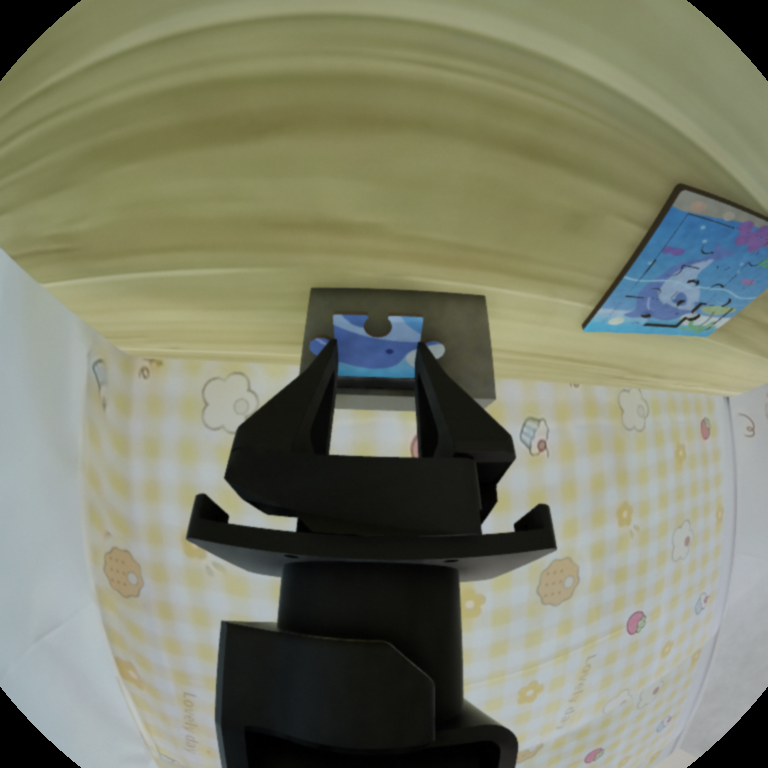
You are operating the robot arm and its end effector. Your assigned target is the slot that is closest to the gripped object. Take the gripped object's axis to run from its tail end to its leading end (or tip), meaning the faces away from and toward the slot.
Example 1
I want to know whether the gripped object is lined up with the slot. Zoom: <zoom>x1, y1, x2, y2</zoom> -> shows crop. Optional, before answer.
<zoom>280, 270, 510, 500</zoom>
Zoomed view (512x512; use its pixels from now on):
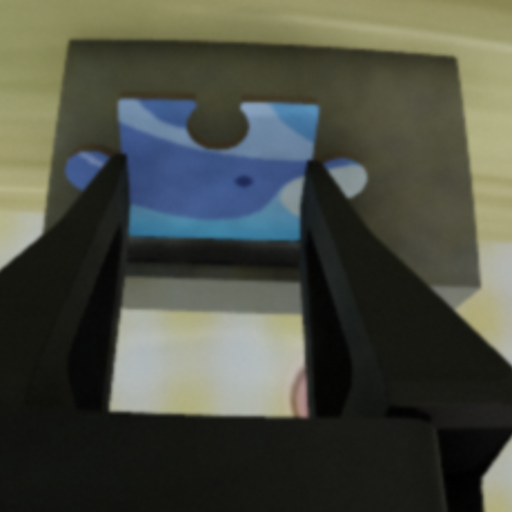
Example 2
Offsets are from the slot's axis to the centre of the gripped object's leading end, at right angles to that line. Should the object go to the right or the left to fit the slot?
It should go to the right.
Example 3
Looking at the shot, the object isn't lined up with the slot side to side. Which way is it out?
Left
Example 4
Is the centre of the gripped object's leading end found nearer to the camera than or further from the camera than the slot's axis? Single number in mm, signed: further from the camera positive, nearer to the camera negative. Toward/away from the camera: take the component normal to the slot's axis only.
+2
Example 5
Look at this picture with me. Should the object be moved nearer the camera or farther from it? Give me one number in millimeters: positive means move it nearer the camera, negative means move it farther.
+2 mm
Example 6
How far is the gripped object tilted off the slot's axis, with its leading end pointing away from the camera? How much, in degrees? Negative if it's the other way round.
-23
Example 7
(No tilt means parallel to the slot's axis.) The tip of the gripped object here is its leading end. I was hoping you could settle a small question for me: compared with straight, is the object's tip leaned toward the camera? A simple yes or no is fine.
Yes
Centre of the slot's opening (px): [228, 252]
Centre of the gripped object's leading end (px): [214, 234]
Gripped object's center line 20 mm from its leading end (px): [216, 170]
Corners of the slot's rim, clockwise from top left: [91, 235], [365, 244], [366, 269], [88, 260]
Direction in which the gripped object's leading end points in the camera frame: [-0.04, 0.67, 0.75]
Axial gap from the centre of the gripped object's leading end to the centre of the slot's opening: 8 mm
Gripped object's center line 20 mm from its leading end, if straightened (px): [215, 201]
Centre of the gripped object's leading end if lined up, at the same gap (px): [229, 242]
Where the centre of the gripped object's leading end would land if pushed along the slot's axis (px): [214, 245]
